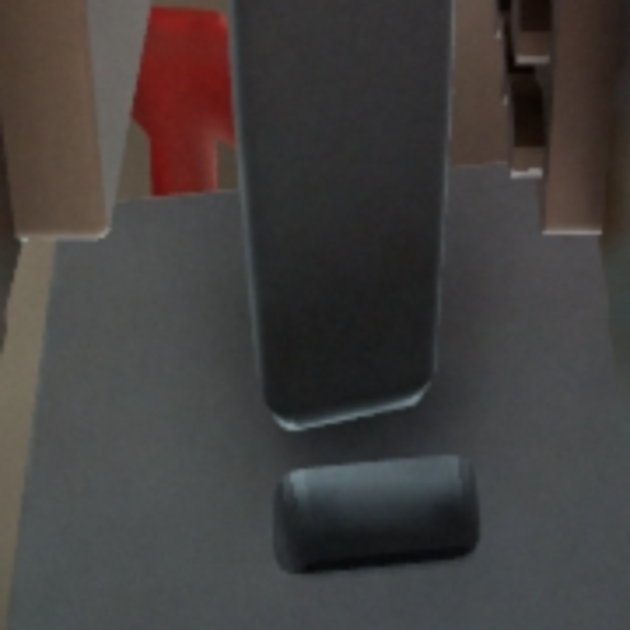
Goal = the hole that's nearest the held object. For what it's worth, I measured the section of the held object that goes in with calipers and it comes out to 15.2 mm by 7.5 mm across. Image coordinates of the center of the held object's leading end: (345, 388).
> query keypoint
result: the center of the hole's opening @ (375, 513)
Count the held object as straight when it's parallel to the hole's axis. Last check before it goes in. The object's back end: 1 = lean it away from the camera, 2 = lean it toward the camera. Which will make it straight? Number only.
1
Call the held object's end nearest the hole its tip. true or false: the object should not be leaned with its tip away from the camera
true
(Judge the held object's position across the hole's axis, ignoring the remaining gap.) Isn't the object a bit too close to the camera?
No
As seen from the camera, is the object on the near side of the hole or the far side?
far
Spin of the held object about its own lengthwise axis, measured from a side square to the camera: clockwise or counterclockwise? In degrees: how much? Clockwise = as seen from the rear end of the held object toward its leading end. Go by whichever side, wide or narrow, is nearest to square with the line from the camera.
counterclockwise, 11 degrees
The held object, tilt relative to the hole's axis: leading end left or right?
left
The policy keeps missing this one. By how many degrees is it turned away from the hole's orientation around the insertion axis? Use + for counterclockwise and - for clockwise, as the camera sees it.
10°
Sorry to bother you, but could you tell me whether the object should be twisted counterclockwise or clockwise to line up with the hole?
Clockwise
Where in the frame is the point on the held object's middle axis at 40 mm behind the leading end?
(341, 67)
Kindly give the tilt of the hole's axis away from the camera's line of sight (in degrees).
31 degrees
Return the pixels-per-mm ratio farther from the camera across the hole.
11.1
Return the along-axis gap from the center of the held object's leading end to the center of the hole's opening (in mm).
2.7 mm
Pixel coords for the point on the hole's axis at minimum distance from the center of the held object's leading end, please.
(372, 495)
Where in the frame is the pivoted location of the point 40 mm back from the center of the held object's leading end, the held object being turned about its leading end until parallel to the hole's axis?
(287, 64)
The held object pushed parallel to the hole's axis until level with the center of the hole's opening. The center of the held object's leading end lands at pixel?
(349, 406)
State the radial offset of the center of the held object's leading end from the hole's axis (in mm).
10.5 mm
